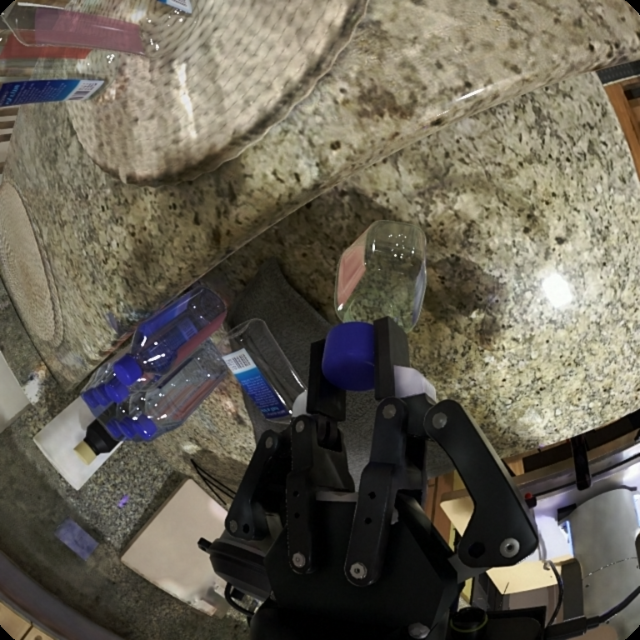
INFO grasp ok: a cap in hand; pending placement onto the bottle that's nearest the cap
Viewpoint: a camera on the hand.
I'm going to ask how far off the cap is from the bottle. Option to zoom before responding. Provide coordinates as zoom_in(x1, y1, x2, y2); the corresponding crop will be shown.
zoom_in(260, 260, 410, 410)
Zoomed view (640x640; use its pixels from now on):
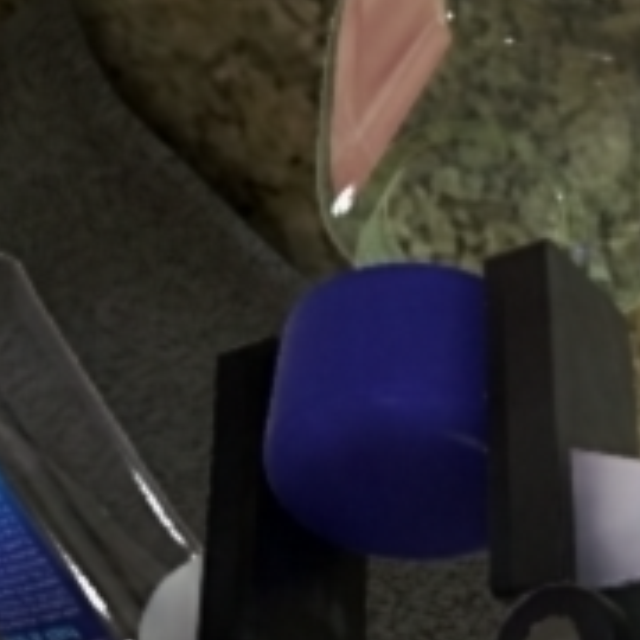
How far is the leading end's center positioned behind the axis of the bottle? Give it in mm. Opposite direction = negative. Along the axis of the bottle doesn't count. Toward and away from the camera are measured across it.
-1.9
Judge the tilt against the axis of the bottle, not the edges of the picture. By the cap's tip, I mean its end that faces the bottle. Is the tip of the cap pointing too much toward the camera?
Yes
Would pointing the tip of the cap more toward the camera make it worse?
Yes
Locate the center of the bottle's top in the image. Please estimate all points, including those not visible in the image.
(450, 277)
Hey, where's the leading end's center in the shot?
(420, 353)
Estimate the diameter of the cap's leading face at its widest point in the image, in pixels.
276
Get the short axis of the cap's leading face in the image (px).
171
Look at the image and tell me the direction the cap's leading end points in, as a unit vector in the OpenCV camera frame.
[0.17, -0.73, 0.66]
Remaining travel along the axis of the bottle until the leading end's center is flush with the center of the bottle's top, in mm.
21.6 mm
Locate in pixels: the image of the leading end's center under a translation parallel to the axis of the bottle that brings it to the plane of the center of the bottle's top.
(456, 265)
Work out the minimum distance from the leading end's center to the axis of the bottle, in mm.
1.9
